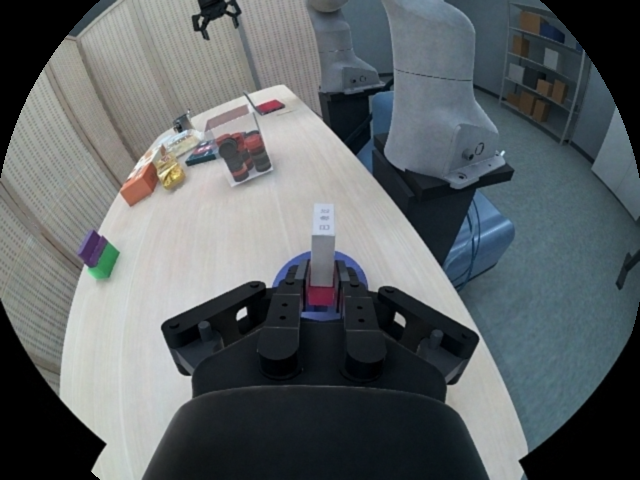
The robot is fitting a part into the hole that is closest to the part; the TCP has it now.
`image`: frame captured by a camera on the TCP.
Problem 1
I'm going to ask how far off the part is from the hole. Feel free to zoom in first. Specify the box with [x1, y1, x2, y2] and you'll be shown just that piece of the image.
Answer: [220, 180, 390, 350]
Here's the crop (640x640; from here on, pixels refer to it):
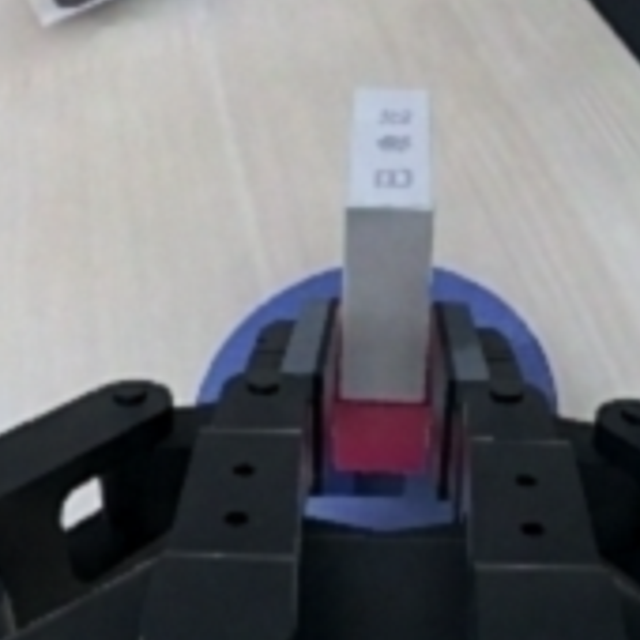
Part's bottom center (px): [381, 396]
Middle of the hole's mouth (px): [367, 413]
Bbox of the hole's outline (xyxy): [316, 335, 415, 497]
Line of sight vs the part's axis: 37.9 degrees
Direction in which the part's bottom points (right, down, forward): [-0.02, 0.76, 0.65]
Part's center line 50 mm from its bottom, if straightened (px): [333, 259]
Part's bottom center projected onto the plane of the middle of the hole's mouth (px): [387, 411]
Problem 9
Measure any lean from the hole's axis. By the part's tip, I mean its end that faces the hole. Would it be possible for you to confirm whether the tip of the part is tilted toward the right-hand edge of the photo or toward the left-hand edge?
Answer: It is tilted toward the left-hand edge.
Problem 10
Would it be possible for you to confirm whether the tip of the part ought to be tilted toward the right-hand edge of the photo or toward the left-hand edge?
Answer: It ought to be tilted toward the right-hand edge.
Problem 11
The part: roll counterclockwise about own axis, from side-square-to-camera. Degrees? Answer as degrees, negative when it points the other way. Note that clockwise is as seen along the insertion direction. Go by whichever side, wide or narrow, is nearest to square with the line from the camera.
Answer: 0.3
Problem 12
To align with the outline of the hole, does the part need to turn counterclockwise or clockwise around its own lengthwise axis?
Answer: Clockwise
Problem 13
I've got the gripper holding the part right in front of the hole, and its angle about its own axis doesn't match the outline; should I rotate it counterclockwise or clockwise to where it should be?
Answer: Rotate it 3.8° clockwise.
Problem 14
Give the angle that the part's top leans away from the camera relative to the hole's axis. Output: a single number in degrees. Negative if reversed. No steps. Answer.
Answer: 7.5
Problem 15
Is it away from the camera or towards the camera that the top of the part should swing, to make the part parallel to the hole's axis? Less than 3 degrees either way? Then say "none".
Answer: Towards
